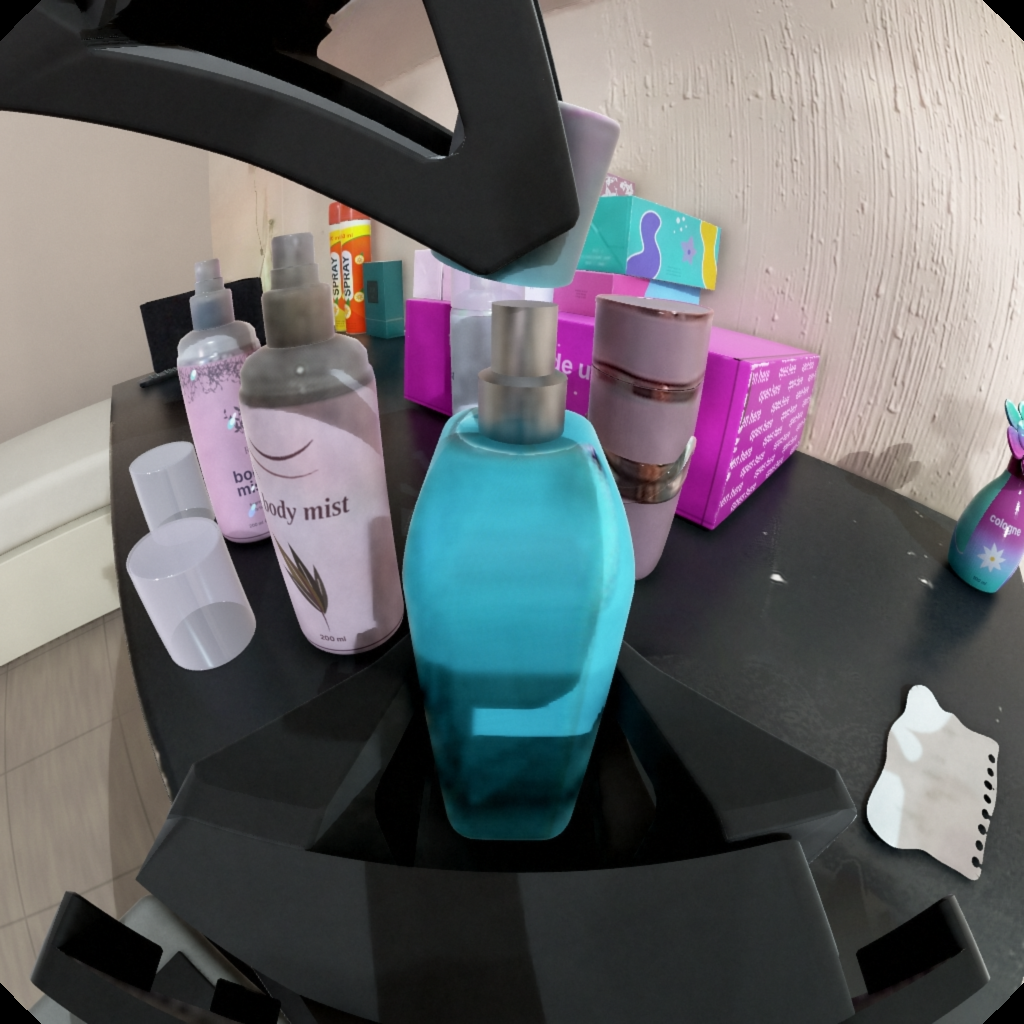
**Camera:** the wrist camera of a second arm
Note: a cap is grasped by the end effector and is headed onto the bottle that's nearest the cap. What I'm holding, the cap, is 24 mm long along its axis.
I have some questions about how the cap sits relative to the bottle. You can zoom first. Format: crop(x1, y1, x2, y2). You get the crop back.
crop(430, 170, 630, 370)
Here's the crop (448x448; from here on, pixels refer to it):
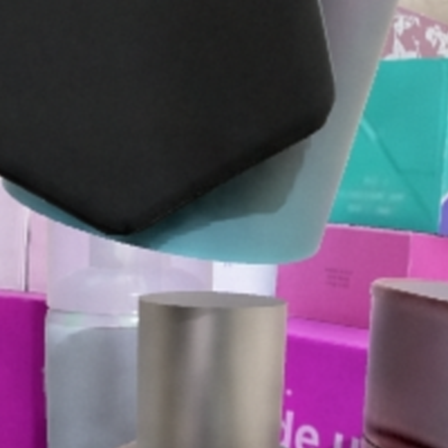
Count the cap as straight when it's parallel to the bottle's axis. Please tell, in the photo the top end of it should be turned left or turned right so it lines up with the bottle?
left
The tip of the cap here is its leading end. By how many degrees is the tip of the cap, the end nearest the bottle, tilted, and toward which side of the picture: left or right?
12.4° to the left
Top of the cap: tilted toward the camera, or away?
Toward
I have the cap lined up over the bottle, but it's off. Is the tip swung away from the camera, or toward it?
Away from the camera.
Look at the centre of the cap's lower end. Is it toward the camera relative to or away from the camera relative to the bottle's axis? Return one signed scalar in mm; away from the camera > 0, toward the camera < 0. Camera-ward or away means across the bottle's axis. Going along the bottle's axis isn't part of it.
-0.6
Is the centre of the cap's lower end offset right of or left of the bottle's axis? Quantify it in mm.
Left, 3.4 mm
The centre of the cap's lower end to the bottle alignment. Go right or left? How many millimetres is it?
Right, 3.4 mm
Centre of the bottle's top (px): x=212, y=298
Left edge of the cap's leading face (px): x=2, y=172
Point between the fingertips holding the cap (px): x=247, y=143
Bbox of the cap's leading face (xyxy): [0, 154, 319, 264]
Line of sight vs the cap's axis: 74.3°
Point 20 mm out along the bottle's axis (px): x=219, y=7
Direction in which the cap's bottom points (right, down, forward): [-0.23, 0.68, 0.70]
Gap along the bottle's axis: 6.6 mm
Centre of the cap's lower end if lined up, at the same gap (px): x=215, y=203
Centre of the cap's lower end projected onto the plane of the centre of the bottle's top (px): x=161, y=298
